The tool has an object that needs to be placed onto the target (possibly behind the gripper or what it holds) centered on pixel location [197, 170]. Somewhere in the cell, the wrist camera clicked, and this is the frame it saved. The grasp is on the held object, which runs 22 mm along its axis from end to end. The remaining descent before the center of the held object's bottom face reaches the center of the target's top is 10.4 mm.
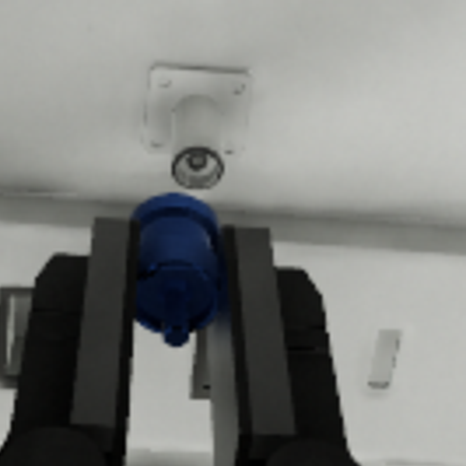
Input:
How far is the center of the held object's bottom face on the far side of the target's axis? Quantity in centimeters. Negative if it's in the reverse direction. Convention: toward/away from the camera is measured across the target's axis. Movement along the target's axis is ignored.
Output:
+0.3

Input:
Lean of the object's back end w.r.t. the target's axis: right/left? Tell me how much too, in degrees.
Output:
1° right

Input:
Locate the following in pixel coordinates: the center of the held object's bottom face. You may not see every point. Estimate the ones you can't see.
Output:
(173, 229)

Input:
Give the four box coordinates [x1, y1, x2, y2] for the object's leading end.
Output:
[125, 190, 220, 267]

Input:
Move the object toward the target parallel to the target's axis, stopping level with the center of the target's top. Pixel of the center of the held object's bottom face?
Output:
(174, 186)

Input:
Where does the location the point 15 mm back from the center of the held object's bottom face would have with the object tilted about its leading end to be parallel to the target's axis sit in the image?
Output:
(172, 300)
